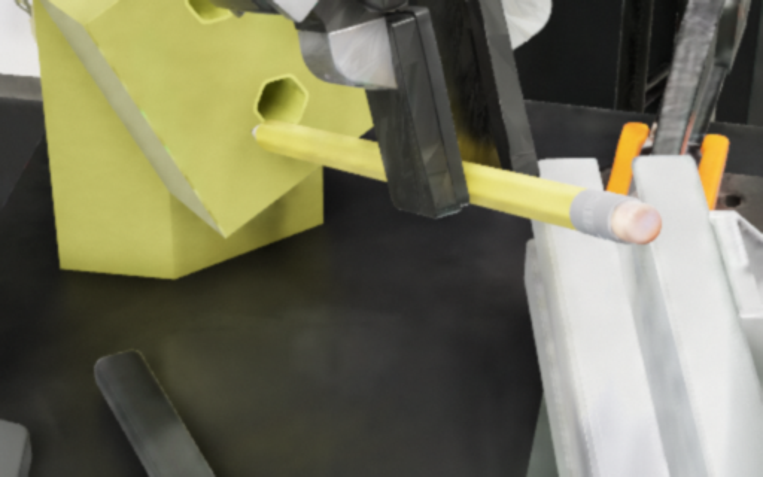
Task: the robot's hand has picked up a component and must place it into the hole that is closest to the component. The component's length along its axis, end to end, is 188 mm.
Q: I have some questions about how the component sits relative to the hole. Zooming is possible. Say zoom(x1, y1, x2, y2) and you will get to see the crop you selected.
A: zoom(160, 70, 320, 230)
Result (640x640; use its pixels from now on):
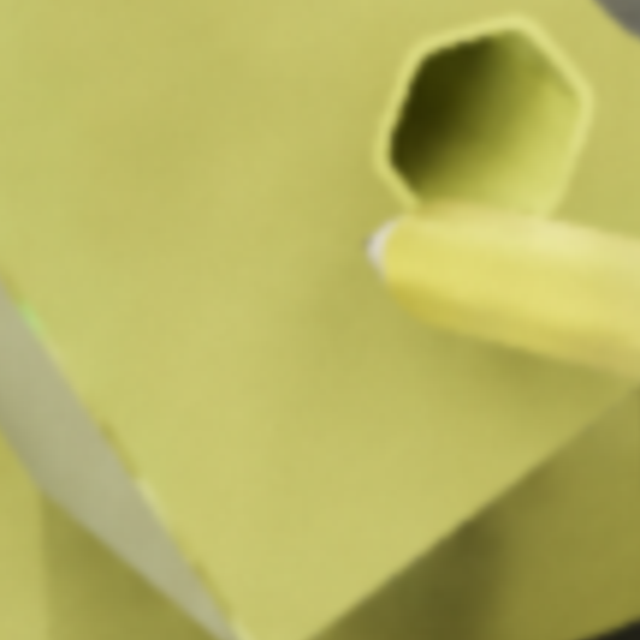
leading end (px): (367, 243)
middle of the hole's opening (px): (484, 129)
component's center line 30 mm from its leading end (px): (546, 286)
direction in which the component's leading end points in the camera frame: [-0.38, -0.12, 0.92]
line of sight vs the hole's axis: 27°
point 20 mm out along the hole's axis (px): (618, 217)

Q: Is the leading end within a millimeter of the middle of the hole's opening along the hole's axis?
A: yes
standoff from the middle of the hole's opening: 0.3 mm
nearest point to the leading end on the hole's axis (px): (486, 130)
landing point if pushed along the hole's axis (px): (365, 242)

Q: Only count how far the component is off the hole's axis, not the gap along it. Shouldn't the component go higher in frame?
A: Yes

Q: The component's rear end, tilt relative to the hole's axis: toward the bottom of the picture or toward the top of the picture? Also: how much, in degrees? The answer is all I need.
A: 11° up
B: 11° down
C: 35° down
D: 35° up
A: A
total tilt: 11°
